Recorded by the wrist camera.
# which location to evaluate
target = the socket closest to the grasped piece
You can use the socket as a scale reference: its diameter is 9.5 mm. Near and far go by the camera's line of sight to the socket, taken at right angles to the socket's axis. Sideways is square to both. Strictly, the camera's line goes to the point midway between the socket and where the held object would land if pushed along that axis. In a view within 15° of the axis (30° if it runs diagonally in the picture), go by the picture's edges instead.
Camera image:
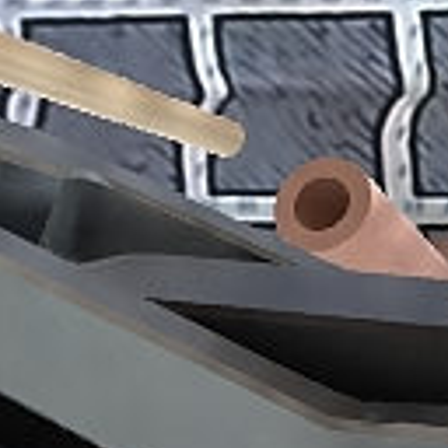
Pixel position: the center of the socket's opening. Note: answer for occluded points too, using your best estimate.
(321, 203)

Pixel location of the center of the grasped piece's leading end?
(230, 139)

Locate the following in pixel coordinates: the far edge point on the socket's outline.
(303, 186)

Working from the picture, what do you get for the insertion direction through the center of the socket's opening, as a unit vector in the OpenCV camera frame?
[0.57, 0.48, 0.67]

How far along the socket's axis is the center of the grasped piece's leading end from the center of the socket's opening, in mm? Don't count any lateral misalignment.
18.6 mm

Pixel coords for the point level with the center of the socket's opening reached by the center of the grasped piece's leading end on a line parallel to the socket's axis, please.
(280, 188)

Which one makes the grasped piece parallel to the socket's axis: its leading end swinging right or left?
Left

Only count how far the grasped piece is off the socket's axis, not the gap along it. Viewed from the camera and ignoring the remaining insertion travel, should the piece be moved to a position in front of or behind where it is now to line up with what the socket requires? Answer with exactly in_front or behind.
in_front

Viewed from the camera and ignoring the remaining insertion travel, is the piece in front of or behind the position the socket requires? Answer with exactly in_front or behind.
behind

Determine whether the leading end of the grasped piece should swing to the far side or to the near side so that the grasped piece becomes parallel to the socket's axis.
Near side

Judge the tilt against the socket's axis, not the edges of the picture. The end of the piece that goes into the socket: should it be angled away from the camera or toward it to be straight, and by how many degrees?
Toward the camera, 12.1°

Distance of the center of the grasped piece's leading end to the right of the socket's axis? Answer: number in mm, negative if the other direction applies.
-3.0

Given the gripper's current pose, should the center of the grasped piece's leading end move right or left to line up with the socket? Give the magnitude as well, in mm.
Right, 3.0 mm
